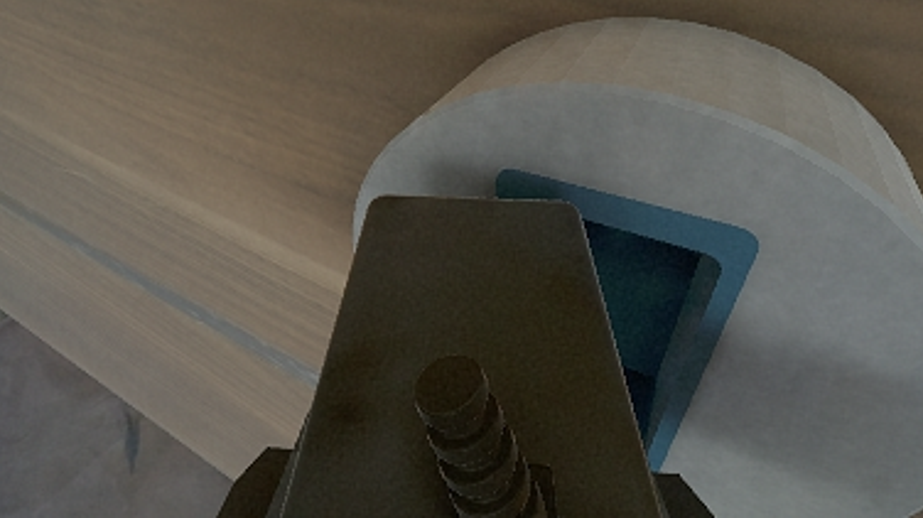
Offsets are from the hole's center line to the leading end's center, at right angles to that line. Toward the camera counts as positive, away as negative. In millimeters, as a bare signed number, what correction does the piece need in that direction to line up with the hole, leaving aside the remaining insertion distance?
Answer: -4.4
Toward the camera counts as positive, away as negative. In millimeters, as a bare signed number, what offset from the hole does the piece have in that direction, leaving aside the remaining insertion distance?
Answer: 4.4
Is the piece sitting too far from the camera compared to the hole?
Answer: No
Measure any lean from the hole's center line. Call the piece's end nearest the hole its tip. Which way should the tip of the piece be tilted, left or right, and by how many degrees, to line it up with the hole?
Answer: Right, 24 degrees
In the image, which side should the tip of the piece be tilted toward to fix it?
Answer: Right
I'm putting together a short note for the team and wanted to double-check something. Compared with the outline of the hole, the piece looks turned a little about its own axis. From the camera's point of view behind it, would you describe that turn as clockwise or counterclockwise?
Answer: Clockwise
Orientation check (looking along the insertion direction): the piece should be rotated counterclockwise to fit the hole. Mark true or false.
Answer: True
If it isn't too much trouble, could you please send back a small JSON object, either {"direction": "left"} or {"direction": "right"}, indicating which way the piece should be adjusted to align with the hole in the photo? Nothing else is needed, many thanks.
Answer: {"direction": "right"}
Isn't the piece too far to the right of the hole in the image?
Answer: No
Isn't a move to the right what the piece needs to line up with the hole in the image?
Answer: Yes
